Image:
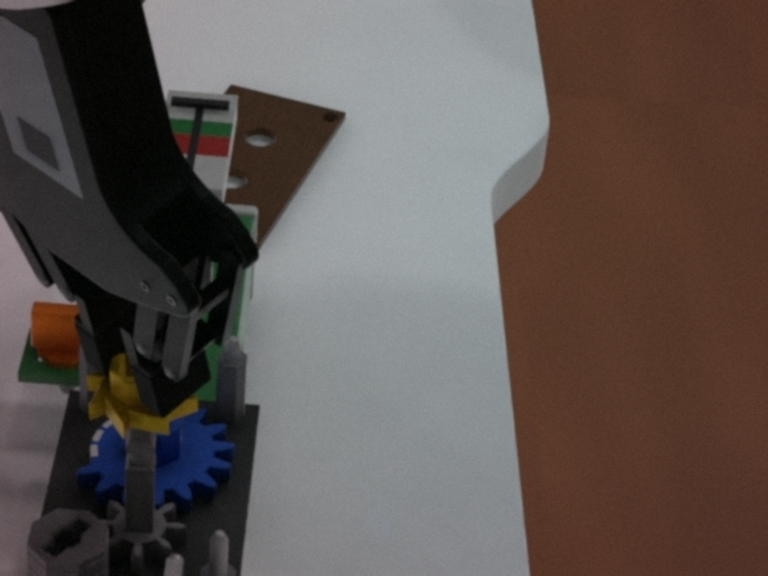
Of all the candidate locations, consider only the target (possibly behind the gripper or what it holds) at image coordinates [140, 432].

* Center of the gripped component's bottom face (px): (142, 400)
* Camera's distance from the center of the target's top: 57.6 cm
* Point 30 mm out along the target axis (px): (141, 348)
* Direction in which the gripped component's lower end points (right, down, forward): [-0.03, 0.77, 0.64]
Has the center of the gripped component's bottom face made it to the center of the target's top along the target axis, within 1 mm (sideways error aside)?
No
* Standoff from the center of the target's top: 11.4 mm
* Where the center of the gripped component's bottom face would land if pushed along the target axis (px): (142, 432)
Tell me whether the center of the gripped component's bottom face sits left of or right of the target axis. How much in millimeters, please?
Right, 0.4 mm
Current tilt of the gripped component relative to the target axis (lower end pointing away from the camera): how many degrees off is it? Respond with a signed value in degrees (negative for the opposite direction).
2
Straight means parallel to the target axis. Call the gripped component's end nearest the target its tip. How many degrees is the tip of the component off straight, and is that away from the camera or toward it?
2°, away from the camera
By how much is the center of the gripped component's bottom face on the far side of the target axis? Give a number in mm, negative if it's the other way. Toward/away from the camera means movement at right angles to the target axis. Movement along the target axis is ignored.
0.1
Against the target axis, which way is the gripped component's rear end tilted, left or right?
Left
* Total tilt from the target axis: 3°
